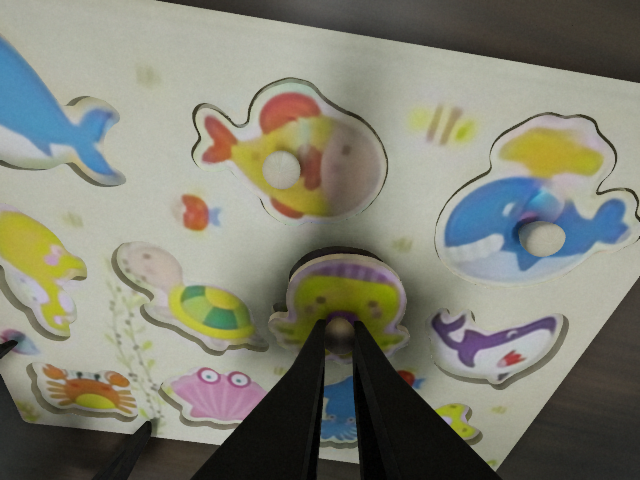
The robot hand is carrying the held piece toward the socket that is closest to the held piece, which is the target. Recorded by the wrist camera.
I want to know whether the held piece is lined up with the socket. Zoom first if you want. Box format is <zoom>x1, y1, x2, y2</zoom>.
<zoom>180, 160, 470, 450</zoom>
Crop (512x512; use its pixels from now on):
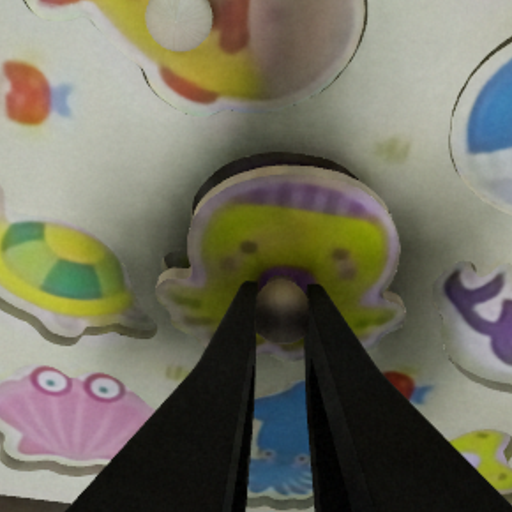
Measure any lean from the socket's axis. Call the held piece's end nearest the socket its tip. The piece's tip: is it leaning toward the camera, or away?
toward
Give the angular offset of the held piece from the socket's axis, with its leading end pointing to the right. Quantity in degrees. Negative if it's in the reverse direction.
1
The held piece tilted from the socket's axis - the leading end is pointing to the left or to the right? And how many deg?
1° right
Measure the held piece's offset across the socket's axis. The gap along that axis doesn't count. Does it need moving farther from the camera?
Yes.
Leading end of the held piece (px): (284, 275)
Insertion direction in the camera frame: [0.03, -0.41, 0.91]
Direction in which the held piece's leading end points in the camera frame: [0.04, -0.47, 0.88]
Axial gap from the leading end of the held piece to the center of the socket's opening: 12.5 mm
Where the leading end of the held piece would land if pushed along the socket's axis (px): (282, 243)
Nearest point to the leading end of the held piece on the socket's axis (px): (280, 291)
